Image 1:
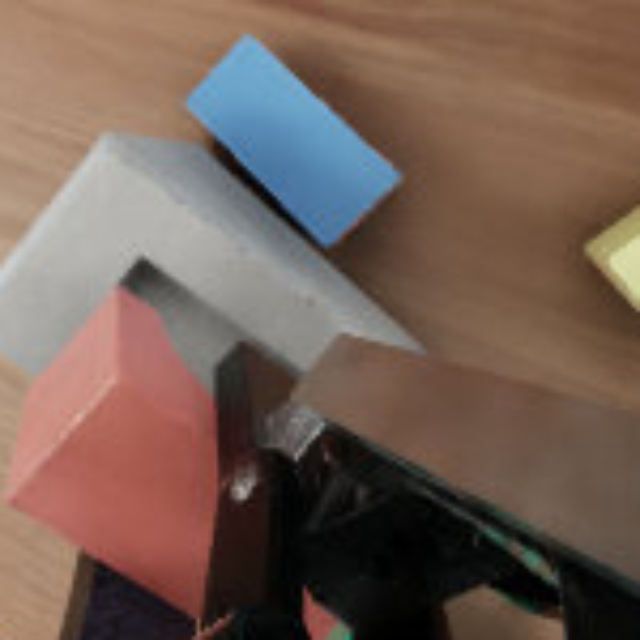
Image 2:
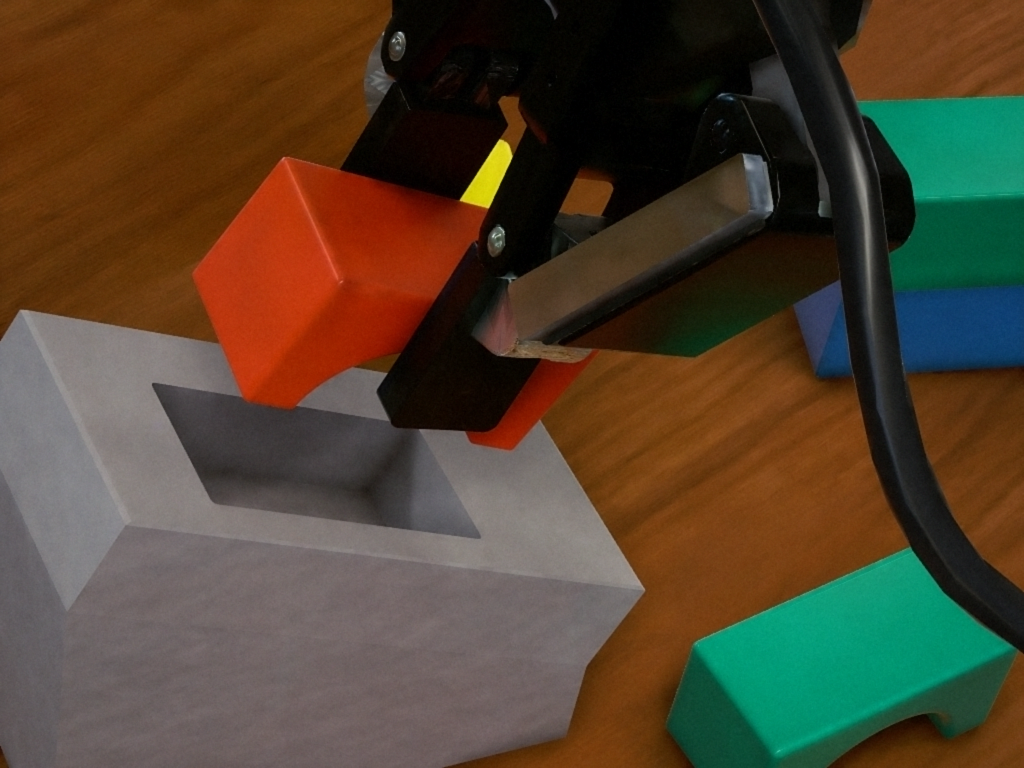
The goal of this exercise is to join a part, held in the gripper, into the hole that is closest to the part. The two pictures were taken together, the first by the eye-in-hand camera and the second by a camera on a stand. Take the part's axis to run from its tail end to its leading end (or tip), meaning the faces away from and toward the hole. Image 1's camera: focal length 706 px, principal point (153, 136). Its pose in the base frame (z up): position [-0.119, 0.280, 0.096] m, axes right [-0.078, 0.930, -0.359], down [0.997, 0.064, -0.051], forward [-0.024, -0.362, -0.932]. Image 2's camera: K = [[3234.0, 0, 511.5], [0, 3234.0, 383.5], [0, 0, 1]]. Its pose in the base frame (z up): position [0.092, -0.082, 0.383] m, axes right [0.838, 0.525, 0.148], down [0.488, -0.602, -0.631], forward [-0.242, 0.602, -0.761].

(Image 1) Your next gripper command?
Swing the part's tail end 4° to the right and 4° nearer to the camera, pivoting on its leading end. Shift the part 4.9 mm to the right and 5.4 mm further from the camera. Then push it straight in.
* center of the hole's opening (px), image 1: (203, 377)
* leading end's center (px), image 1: (190, 418)
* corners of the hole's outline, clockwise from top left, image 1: (140, 254), (340, 398), (261, 491), (59, 356)
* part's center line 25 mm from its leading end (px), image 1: (204, 515)
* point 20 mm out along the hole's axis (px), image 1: (218, 427)
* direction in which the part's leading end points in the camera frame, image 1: [-0.04, -0.26, 0.96]
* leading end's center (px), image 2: (353, 365)
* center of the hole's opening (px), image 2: (319, 462)
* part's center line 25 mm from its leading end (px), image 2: (435, 268)
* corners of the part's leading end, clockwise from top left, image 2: (188, 273), (454, 331), (512, 454), (242, 403)
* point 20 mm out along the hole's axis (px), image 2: (377, 380)
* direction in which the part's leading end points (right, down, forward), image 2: [-0.58, 0.65, 0.49]
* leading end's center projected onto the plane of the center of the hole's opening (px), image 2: (288, 459)
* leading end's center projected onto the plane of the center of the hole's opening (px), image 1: (177, 362)
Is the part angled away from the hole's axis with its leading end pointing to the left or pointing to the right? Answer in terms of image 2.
left
